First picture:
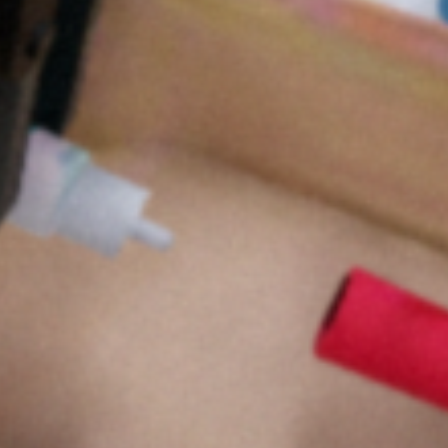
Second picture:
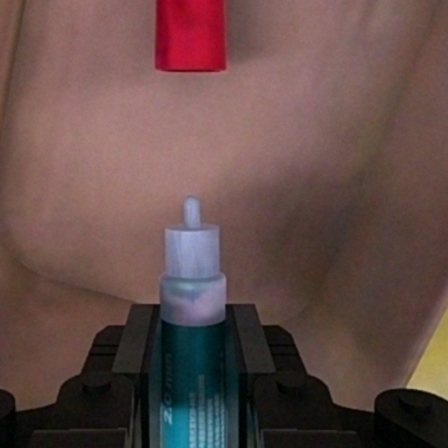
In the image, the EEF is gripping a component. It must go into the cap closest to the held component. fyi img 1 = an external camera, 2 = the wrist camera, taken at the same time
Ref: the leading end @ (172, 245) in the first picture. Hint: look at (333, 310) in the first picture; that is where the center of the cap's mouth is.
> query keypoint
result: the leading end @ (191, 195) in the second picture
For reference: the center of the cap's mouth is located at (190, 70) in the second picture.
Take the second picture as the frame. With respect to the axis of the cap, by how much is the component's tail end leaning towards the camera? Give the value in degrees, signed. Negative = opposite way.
2

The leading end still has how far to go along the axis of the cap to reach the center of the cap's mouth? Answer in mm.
28.2 mm

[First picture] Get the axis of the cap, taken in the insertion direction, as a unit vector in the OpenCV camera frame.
[0.90, 0.43, 0.11]

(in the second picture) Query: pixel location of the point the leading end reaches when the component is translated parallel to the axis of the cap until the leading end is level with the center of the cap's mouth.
(191, 70)

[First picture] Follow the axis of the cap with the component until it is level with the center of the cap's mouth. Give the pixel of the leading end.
(329, 316)

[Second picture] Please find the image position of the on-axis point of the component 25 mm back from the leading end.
(192, 305)

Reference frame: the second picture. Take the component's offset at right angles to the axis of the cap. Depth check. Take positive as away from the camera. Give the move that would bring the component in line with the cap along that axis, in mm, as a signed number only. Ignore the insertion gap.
-1.7

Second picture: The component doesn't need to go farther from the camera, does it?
No, it doesn't.

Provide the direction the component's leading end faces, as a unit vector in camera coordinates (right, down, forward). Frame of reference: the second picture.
[-0.01, -1.00, 0.01]

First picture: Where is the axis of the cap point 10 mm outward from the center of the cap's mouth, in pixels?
(278, 285)
